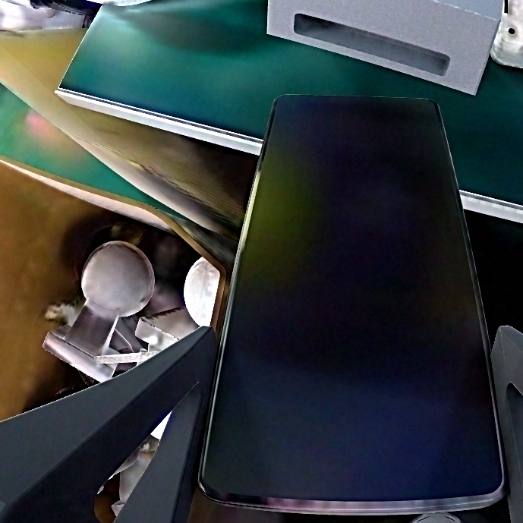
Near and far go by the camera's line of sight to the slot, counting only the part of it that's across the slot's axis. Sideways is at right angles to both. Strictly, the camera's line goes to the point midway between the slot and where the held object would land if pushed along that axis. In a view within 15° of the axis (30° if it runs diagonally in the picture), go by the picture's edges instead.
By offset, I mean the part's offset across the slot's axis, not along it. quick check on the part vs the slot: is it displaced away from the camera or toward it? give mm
away from the camera, 19.5 mm

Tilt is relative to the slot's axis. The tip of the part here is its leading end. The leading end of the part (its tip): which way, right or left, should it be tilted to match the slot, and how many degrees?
Right, 16°

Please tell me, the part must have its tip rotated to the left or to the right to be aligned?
To the right.

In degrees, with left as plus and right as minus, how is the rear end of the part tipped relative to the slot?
-16°

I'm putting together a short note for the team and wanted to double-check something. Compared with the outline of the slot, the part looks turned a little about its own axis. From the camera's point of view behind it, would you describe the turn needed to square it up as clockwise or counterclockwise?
Clockwise

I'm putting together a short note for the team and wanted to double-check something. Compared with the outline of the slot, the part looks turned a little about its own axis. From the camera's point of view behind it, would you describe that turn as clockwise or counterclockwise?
Counterclockwise

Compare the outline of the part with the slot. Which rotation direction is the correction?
Clockwise

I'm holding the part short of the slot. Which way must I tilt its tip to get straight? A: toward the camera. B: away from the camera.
A

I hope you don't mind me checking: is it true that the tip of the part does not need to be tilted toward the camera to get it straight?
No
